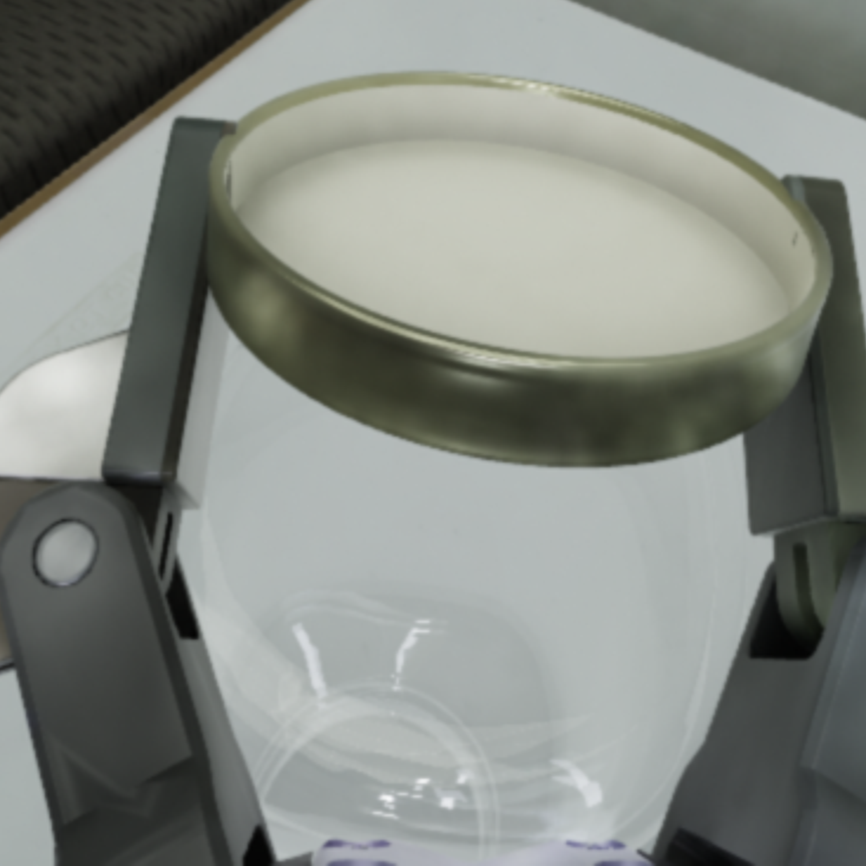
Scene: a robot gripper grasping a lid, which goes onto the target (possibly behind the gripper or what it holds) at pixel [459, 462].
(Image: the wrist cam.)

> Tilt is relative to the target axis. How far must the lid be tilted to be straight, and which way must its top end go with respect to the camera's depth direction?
18 degrees, top end toward the camera
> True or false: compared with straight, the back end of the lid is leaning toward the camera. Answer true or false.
false
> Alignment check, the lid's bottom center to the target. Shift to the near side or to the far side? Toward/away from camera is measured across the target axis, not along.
near side
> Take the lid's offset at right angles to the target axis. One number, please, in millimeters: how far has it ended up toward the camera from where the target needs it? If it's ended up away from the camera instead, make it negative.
-4 mm
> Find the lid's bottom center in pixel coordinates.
[509, 267]
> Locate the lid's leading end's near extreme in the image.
[454, 462]
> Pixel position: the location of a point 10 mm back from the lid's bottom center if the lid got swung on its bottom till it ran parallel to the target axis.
[524, 205]
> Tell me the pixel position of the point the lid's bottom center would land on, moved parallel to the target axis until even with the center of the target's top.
[467, 438]
